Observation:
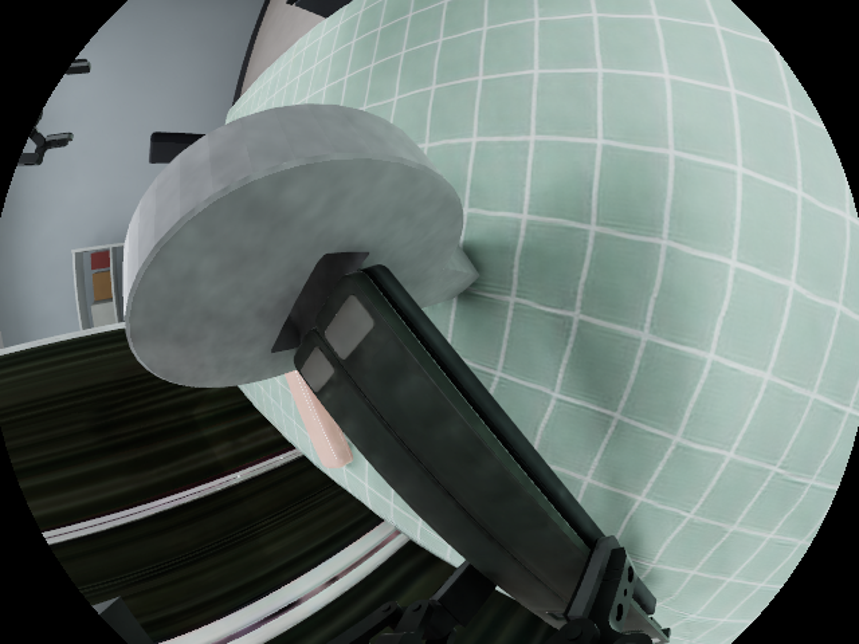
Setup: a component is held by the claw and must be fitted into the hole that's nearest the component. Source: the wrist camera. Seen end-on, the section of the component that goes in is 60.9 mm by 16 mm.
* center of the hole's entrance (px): (310, 310)
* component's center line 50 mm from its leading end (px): (413, 427)
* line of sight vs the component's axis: 73°
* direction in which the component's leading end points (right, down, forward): [-0.62, -0.78, 0.07]
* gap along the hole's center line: 4 mm
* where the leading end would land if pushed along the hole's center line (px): (322, 306)
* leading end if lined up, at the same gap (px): (314, 320)
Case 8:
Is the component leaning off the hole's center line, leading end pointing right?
no
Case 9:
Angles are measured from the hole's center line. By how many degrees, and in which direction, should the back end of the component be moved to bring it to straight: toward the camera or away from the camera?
6°, toward the camera
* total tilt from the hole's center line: 12°
